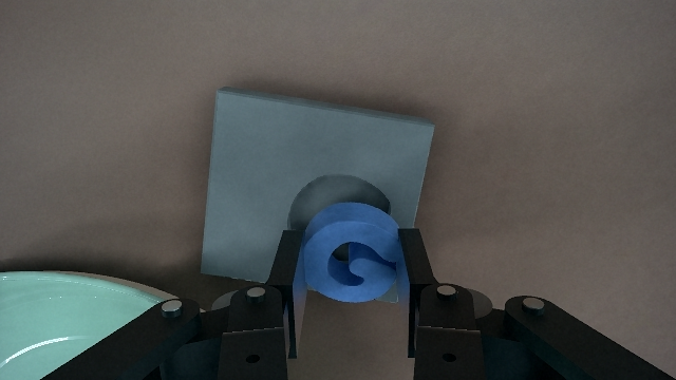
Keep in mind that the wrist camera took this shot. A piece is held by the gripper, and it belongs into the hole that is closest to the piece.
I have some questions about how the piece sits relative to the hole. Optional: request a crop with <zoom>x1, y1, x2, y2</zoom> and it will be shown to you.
<zoom>260, 110, 490, 340</zoom>
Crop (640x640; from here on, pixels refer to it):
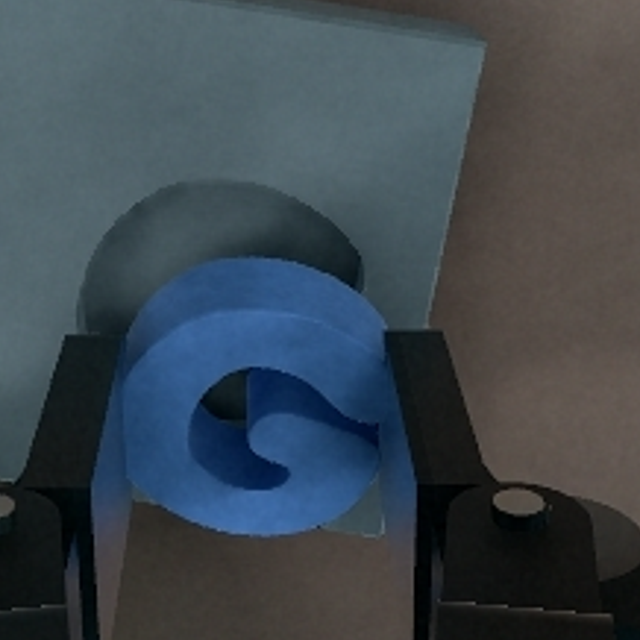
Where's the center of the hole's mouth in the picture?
(221, 310)
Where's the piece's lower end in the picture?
(254, 365)
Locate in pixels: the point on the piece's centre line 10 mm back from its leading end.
(254, 414)
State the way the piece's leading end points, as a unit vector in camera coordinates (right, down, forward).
[0.02, -0.47, 0.88]
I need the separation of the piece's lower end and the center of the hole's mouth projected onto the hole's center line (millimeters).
6.9
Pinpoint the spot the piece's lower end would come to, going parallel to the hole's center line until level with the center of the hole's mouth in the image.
(254, 344)
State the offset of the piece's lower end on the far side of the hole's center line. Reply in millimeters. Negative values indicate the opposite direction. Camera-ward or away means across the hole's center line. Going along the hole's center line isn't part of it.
+4.2
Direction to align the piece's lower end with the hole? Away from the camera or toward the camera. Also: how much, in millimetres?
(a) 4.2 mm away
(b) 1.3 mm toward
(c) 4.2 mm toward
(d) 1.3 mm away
c
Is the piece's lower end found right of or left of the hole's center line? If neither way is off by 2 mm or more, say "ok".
Right
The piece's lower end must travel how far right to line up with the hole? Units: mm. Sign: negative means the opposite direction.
-4.2
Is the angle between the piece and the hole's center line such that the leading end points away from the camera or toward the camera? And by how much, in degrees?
12 degrees toward
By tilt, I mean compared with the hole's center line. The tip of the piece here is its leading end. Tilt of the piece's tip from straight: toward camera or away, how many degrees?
Toward, 12°
